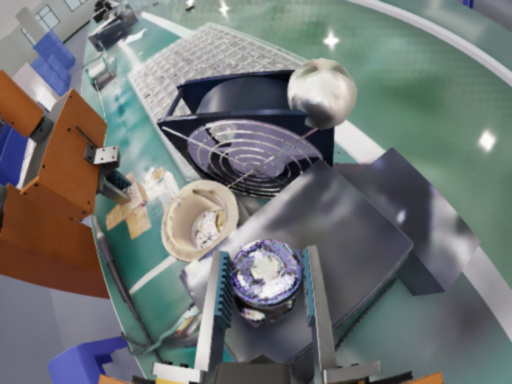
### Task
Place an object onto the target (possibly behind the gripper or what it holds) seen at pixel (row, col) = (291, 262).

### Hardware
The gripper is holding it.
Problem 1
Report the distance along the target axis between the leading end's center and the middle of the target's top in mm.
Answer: Unclear when looking along the axis: roughly 2 to 19 mm. A side view would help.
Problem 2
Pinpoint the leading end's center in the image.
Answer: (267, 275)
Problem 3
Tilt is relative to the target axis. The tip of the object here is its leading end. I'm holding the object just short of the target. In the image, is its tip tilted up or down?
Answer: Down
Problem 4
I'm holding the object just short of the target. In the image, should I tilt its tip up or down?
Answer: Up
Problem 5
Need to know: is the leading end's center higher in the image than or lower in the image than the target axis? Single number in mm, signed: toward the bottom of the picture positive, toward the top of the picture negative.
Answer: -10
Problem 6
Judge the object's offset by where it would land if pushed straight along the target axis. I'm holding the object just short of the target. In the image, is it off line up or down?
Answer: up
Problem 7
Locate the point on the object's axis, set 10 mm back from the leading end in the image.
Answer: (265, 269)
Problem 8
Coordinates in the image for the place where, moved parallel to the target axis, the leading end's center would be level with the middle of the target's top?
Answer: (269, 276)
